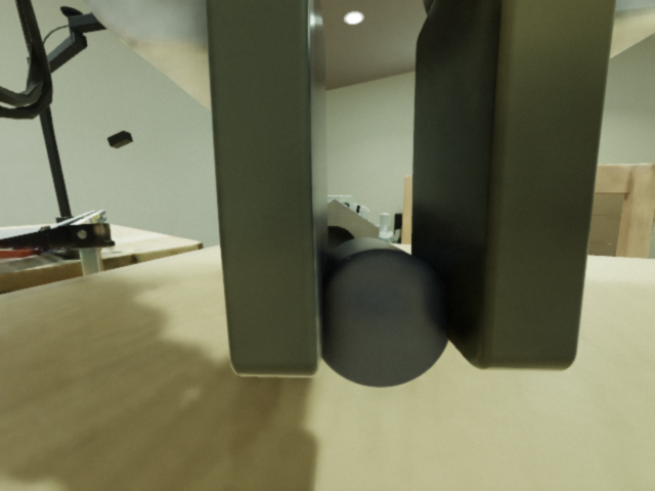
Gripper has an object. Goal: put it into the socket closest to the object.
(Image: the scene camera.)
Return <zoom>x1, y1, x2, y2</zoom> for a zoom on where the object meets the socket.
<zoom>240, 170, 470, 400</zoom>
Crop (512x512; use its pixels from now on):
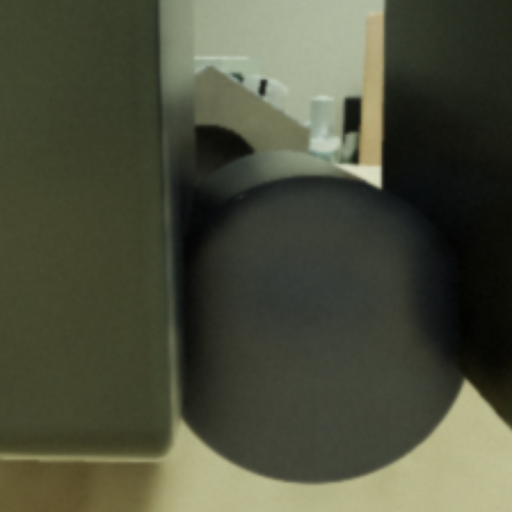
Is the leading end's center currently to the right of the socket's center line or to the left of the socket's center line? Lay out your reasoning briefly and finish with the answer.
Leading end at (277, 258), socket at (205, 182)
Gap along the axis ≈ 41.8 mm
Pushed straight in, it lands at (241, 158)
Its miss has a component of 35.6 px right
Scale that way ≈ 6.98 px/mm
Offset = 35.6 / 6.98 = 5.1 mm
Answer: Right
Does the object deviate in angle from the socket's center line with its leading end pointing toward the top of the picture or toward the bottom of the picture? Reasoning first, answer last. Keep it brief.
Leading end at (277, 258)
10 mm back along its center line: (298, 305)
If it were straight, that would be at (300, 321)
The difference has a component of 15.1 px toward the top of the picture
At about 16.88 px/mm, that's 15.1 / 16.88 = 0.9 mm
Its tail end leans asin(0.9 / 10) = 5° that way, so its leading end points toward the bottom of the picture
Answer: Down
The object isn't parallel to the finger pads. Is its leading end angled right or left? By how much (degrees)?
Left, 1°
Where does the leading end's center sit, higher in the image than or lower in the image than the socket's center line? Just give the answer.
Higher
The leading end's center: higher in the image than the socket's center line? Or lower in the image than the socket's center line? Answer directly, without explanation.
Higher
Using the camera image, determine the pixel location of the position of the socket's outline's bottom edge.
(205, 237)
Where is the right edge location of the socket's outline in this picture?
(263, 182)
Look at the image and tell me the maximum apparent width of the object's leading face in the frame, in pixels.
219 px
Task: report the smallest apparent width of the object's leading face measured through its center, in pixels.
211 px
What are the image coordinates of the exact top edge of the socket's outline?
(205, 124)
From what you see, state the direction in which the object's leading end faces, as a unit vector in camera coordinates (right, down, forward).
[0.03, -0.10, 0.99]
